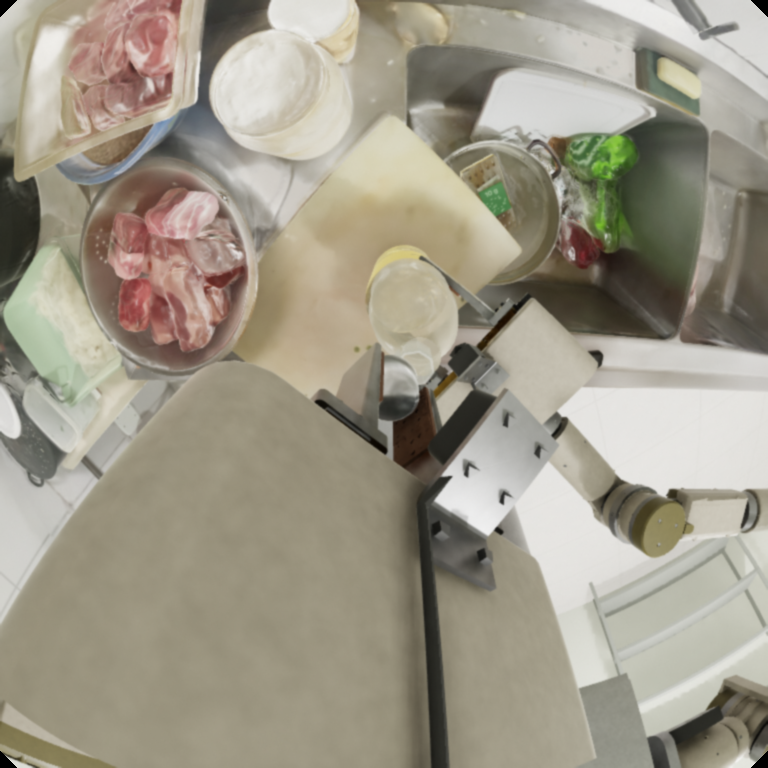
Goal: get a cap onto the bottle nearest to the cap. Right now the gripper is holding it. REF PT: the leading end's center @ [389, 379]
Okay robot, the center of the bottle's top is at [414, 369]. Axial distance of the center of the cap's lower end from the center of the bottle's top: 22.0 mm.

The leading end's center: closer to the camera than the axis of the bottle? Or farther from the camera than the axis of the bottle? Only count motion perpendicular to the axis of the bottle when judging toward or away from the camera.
Closer

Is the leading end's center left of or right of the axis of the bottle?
Left

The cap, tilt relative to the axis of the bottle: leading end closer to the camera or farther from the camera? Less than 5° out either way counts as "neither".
neither

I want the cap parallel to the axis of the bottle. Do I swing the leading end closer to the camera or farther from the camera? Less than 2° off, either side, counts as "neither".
neither
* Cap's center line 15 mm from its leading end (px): [389, 393]
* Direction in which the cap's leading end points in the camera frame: [0.02, -0.49, 0.87]
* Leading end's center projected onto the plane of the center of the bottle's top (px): [389, 362]
